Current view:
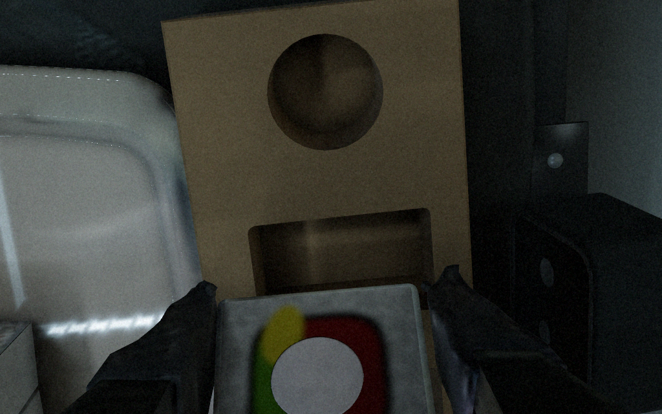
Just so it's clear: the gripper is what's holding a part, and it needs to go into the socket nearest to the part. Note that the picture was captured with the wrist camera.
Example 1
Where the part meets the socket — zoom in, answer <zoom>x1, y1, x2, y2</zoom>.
<zoom>100, 44, 470, 414</zoom>
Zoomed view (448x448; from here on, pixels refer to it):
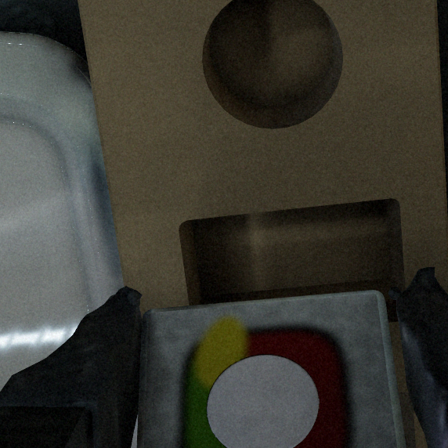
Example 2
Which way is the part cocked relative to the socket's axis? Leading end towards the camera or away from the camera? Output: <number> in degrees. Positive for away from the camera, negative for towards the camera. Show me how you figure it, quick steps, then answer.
Leading end at (268, 331)
10 mm back along its center line: (270, 386)
If it were straight, that would be at (268, 359)
The difference has a component of 32.7 px away from the camera
At about 5.87 px/mm, that's 32.7 / 5.87 = 5.6 mm
Its rear end leans asin(5.6 / 10) = 34° that way, so its leading end points towards the camera
=> -34
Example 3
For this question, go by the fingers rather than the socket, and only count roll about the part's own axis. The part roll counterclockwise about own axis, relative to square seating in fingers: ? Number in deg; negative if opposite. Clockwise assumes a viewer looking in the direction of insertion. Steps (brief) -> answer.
Across its leading end, its midline runs from (154, 340) to (383, 321)
Square in the fingers, that would run from (153, 337) to (383, 325)
So it's rolled about 3° counterclockwise
=> 3
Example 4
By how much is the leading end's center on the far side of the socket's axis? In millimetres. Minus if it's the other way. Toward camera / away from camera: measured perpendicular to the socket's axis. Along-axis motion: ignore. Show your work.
Leading end at (268, 331), socket at (294, 271)
Gap along the axis ≈ 20.6 mm
Pushed straight in, it lands at (267, 283)
Its miss has a component of 10.6 px away from the camera
Scale that way ≈ 5.05 px/mm
Offset = 10.6 / 5.05 = 2.1 mm
=> 2.1
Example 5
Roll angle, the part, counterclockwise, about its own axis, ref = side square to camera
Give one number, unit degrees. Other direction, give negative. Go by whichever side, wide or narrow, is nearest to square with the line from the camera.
4
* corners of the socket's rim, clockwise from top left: (177, 220), (399, 197), (407, 320), (194, 342)
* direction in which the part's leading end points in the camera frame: [-0.04, -0.77, 0.64]
